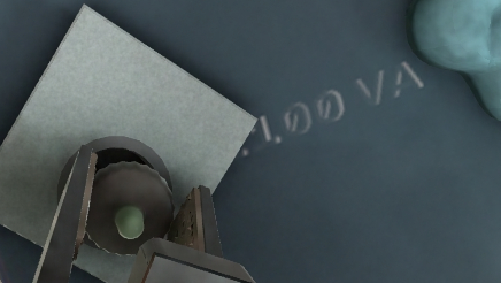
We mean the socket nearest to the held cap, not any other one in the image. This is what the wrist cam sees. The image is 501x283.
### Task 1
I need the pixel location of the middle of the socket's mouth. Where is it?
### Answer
(115, 194)
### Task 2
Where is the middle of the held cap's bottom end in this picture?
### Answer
(126, 205)
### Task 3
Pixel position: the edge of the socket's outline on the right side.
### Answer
(161, 193)
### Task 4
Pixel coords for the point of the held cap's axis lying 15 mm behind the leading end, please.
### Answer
(129, 219)
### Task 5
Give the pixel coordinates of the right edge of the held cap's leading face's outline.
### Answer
(172, 205)
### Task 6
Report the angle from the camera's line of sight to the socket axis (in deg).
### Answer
12
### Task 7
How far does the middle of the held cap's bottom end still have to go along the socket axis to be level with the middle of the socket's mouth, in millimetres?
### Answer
Can't tell exactly from nearly end-on: roughly 0 to 14 mm. A side view would settle it.
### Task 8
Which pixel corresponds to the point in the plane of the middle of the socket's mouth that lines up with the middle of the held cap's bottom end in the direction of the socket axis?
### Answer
(124, 203)
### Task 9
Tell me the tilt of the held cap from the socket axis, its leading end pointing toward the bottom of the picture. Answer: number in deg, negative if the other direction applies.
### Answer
-11
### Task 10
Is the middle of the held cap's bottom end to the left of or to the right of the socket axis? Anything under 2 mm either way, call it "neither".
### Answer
Right
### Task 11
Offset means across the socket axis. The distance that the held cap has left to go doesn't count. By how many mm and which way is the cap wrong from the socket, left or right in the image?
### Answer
3.4 mm right
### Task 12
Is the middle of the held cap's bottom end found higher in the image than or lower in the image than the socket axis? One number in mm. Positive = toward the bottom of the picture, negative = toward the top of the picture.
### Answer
3.6
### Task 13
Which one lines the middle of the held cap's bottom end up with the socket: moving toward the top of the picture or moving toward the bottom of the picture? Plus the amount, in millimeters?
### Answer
3.6 mm up
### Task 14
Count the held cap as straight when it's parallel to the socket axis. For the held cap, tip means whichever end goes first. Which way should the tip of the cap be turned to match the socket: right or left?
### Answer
Left
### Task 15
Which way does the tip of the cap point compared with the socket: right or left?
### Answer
Right
